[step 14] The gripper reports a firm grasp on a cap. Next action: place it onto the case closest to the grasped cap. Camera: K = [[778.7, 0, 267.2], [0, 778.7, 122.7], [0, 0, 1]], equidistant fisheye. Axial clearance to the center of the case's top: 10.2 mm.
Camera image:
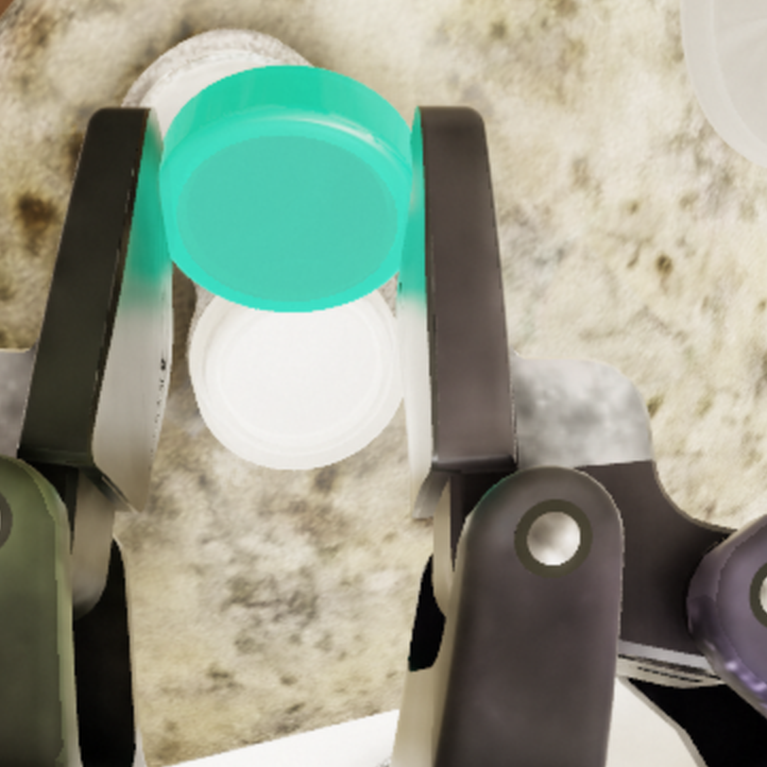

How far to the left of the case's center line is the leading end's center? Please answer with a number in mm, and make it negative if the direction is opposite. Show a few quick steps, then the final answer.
Leading end at [289, 177], case at [234, 157]
Gap along the axis ≈ 10.2 mm
Pushed straight on, it lands at [277, 161]
Its miss has a component of 42.9 px to the right
Scale that way ≈ 7.61 px/mm
Offset = 42.9 / 7.61 = 5.6 mm
Answer: -5.6
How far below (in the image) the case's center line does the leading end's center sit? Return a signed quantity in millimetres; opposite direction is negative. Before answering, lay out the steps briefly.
Leading end at [289, 177], case at [234, 157]
Gap along the axis ≈ 10.2 mm
Pushed straight on, it lands at [277, 161]
Its miss has a component of 5.1 px toward the bottom of the picture
Scale that way ≈ 7.52 px/mm
Offset = 5.1 / 7.52 = 0.7 mm
Answer: 0.7
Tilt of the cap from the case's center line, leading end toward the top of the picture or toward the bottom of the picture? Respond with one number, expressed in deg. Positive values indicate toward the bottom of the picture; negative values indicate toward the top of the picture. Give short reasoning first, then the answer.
Leading end at [289, 177]
10 mm back along its center line: [286, 234]
If it were straight, that would be at [305, 197]
The difference has a component of 38.9 px toward the bottom of the picture
At about 9.0 px/mm, that's 38.9 / 9.0 = 4.3 mm
Its tail end leans asin(4.3 / 10) = 25° that way, so its leading end points toward the top of the picture
Answer: -25
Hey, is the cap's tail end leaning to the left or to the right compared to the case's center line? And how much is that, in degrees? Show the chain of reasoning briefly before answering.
Leading end at [289, 177]
10 mm back along its center line: [286, 234]
If it were straight, that would be at [305, 197]
The difference has a component of 17.0 px to the left
At about 9.21 px/mm, that's 17.0 / 9.21 = 1.8 mm
Its tail end leans asin(1.8 / 10) = 10° that way, so its leading end points to the right
Answer: Left, 10 degrees
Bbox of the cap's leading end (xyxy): [160, 63, 421, 271]
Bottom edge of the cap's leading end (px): [291, 271]
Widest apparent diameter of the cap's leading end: 262 px
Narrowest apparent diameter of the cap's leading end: 207 px
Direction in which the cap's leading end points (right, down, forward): [0.06, -0.56, 0.83]
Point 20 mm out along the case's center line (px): [251, 192]
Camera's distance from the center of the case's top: 10.1 cm
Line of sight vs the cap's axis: 38 degrees
